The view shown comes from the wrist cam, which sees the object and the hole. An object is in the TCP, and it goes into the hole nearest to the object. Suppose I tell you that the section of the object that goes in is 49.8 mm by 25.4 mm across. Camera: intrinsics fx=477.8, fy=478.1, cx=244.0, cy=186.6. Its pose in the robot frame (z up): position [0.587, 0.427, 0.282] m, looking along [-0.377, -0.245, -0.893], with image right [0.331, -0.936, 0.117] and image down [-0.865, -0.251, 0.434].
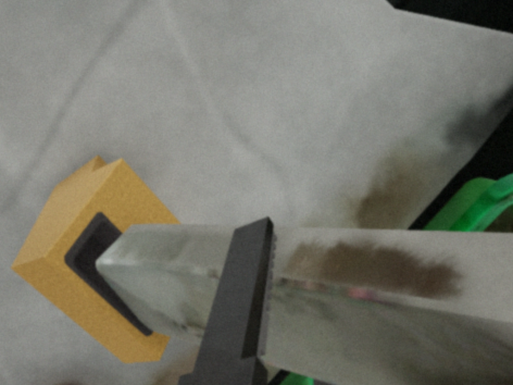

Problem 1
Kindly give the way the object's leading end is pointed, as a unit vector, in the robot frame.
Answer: [-0.54, 0.46, -0.71]
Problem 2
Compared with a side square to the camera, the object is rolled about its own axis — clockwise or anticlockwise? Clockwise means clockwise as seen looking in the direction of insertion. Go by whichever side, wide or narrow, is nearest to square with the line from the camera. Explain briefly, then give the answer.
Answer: Across its leading end, its midline runs from (119, 297) to (154, 258)
Square to the camera, that would run from (131, 304) to (143, 251)
So it's rolled about 35° clockwise
=> Clockwise
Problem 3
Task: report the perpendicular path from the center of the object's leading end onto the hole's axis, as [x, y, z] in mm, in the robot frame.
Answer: [1.8, -0.8, -3.3]
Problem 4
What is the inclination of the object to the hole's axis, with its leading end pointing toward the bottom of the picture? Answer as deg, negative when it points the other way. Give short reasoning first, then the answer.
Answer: Leading end at (137, 277)
50 mm back along its center line: (203, 289)
If it were straight, that would be at (213, 260)
The difference has a component of 25.9 px toward the bottom of the picture
At about 2.46 px/mm, that's 25.9 / 2.46 = 10.5 mm
Its tail end leans asin(10.5 / 50) = 12° that way, so its leading end points toward the top of the picture
=> -12
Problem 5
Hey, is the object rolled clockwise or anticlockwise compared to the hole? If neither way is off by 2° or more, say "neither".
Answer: Clockwise
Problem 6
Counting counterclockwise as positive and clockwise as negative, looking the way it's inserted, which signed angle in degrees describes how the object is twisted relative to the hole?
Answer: -5°
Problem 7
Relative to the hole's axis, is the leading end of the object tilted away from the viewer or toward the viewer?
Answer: Away
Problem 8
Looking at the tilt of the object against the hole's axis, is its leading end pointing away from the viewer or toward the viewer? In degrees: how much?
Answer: 9° away
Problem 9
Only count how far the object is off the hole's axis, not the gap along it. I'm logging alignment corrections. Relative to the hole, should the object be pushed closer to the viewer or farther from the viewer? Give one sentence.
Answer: It should be pushed farther from the viewer.
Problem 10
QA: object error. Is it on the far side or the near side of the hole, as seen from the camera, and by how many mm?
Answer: Near side, 2.6 mm
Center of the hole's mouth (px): (124, 275)
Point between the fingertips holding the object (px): (296, 294)
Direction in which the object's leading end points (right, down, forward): [-0.69, 0.04, 0.72]
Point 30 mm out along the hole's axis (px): (164, 265)
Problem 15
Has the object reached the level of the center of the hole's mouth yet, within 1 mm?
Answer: No
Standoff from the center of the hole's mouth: 12.6 mm
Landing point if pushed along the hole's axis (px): (121, 281)
